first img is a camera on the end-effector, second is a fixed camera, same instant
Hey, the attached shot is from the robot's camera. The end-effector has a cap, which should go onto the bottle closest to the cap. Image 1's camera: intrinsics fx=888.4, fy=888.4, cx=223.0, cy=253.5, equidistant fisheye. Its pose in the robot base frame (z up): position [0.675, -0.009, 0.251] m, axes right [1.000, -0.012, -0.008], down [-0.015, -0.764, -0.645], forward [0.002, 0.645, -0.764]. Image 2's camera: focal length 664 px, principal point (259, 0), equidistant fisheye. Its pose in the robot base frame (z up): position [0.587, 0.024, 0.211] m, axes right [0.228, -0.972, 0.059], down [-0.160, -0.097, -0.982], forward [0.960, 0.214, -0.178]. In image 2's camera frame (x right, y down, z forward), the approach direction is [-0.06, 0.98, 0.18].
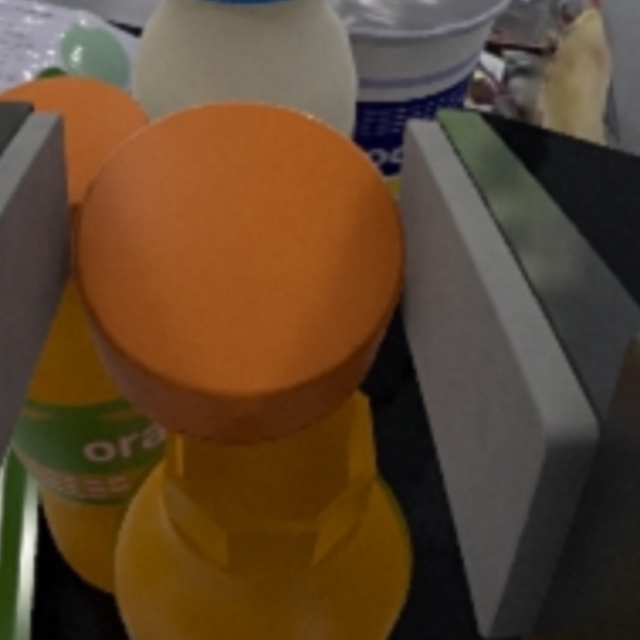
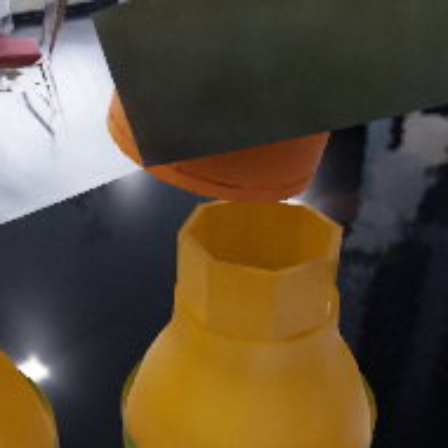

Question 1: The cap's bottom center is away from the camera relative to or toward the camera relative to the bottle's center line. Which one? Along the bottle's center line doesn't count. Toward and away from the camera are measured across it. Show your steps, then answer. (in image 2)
Image 2: bottom at (210, 144), bottle at (262, 230)
Image 1: bottom at (237, 306), bottle at (270, 436)
Let g be the gap along the axis, d the offset away from image 2's camera, and s the offset to the right in image 2
s ≈ -8.8 mm
In image 2 it looks 12.5 mm out along the axis: 0.87 g + 0.5 d + 0.02 s = 12.5
In image 1 it looks -4.7 mm across the axis (right is positive): 0.94 d + 0.34 s = -4.7
Solving: g = 15.6 mm, d = -1.8 mm
Answer: toward

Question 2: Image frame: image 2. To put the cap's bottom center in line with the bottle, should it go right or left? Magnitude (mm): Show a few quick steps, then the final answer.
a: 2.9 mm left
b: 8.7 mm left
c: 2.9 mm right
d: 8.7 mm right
Bottom at (210, 144), bottle at (262, 230)
Gap along the axis ≈ 15.7 mm
Pushed straight on, it lands at (207, 233)
Its miss has a component of 54.5 px left
Scale that way ≈ 6.23 px/mm
Offset = 54.5 / 6.23 = 8.7 mm
Answer: d

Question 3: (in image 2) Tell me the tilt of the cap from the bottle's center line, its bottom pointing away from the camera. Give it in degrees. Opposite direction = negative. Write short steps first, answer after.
If it were straight, the cap would be seen about 67° from end-on
It's seen about 64° from end-on
Its rear end leans 67 - 64 = 3° toward the camera, so its bottom points away from the camera
Answer: 3
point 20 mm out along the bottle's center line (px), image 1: (276, 343)
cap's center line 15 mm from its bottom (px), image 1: (239, 246)
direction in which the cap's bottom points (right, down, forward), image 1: [0.00, 0.44, 0.90]
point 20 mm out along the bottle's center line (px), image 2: (270, 116)
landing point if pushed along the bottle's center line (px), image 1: (237, 380)
